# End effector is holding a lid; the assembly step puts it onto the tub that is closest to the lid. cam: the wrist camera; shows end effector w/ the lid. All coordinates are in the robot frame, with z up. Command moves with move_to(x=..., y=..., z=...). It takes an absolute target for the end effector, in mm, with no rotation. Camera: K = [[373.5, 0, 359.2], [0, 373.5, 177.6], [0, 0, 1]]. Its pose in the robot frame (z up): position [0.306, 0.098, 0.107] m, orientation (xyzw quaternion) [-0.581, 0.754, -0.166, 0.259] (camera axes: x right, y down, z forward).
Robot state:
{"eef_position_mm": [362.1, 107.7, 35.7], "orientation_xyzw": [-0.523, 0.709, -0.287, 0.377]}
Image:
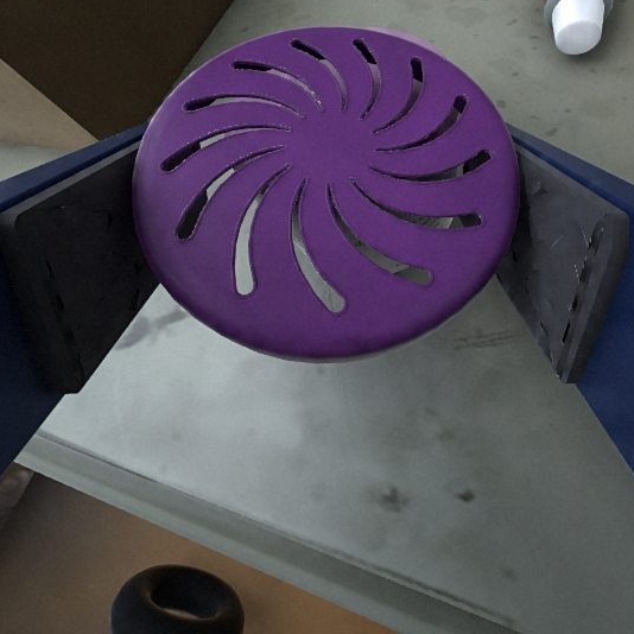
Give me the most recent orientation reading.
[-0.523, 0.709, -0.287, 0.377]
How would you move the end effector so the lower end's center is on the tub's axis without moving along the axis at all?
move_to(x=387.7, y=104.7, z=35.7)
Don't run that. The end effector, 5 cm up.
move_to(x=362.1, y=107.7, z=85.7)
